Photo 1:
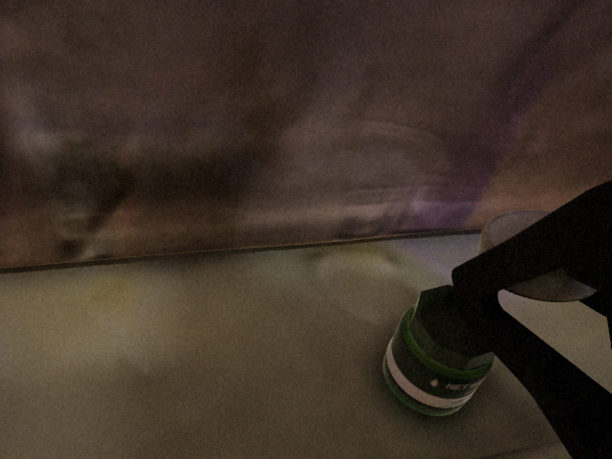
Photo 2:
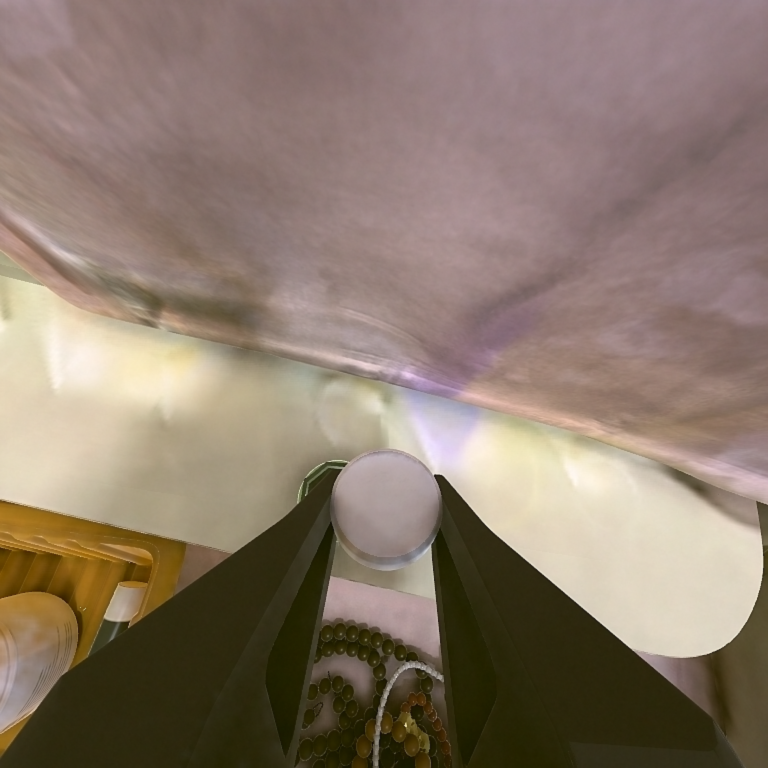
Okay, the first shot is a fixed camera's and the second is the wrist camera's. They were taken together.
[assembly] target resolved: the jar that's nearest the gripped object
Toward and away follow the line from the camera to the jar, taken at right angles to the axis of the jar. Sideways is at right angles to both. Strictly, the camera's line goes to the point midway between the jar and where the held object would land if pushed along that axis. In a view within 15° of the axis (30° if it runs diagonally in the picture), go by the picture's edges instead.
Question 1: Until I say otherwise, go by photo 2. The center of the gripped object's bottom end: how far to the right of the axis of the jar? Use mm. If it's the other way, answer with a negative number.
15

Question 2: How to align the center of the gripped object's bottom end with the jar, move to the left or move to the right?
Left
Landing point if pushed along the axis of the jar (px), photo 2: (377, 510)
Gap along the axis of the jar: 21 mm
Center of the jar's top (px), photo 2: (336, 497)
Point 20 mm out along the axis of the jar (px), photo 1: (486, 271)
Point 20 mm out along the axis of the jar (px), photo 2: (335, 494)
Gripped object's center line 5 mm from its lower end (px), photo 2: (386, 503)

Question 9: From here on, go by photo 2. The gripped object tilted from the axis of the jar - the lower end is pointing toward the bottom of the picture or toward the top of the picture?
Down

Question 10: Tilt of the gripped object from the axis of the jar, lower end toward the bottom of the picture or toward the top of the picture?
Down
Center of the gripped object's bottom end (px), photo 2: (385, 509)
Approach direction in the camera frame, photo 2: [-0.12, 0.38, 0.92]

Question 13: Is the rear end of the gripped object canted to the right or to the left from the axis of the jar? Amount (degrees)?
Left, 5°

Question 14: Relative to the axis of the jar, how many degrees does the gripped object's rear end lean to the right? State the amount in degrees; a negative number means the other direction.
-5
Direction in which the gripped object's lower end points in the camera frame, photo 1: [0.04, 0.86, 0.50]
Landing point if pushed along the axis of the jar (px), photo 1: (505, 315)
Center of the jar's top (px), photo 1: (459, 319)
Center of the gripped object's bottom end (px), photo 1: (537, 266)
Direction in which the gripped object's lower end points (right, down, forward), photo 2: [-0.03, 0.63, 0.78]

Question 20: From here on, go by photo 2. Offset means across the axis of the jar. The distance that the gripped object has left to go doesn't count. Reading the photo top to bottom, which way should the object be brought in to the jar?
Toward the top

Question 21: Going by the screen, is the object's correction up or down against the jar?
The correction is up on the screen.

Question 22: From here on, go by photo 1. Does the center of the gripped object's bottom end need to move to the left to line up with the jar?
Yes

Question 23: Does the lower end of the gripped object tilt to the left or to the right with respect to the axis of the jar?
Right

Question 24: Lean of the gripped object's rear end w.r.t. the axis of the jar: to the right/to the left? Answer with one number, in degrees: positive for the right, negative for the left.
-17
